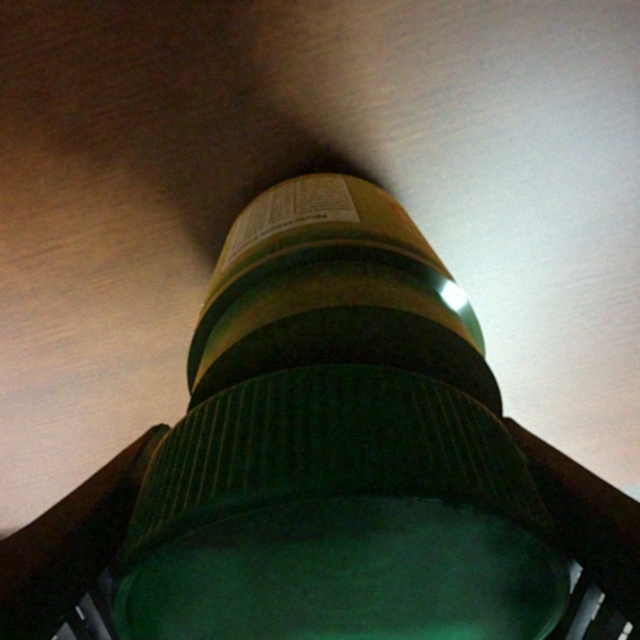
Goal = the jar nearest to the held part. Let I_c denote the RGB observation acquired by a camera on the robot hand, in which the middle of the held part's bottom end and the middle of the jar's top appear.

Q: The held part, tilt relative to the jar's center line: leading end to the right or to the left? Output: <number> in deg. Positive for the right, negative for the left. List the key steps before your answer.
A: Leading end at (334, 505)
20 mm back along its center line: (342, 628)
If it were straight, that would be at (344, 626)
The difference has a component of 2.4 px to the left
At about 6.86 px/mm, that's 2.4 / 6.86 = 0.3 mm
Its rear end leans asin(0.3 / 20) = 1° that way, so its leading end points to the right
So: 1

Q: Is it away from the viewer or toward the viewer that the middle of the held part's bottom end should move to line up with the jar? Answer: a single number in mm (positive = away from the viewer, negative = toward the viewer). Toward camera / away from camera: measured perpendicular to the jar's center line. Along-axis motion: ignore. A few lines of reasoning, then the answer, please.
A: Leading end at (334, 505), jar at (346, 444)
Gap along the axis ≈ 7.2 mm
Pushed straight on, it lands at (331, 473)
Its miss has a component of 27.7 px away from the viewer
Scale that way ≈ 3.55 px/mm
Offset = 27.7 / 3.55 = 7.8 mm
So: -7.8

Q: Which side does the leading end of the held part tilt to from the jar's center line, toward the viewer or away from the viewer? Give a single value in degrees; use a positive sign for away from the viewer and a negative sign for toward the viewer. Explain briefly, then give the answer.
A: If it were straight, the held part would be seen about 54° from end-on
It's seen about 56° from end-on
Its rear end leans 56 - 54 = 2° away from the viewer, so its leading end points toward the viewer
So: -2
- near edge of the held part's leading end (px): (316, 363)
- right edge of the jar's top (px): (506, 427)
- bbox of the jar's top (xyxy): [183, 305, 505, 538]
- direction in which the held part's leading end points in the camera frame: [-0.03, -0.55, 0.83]
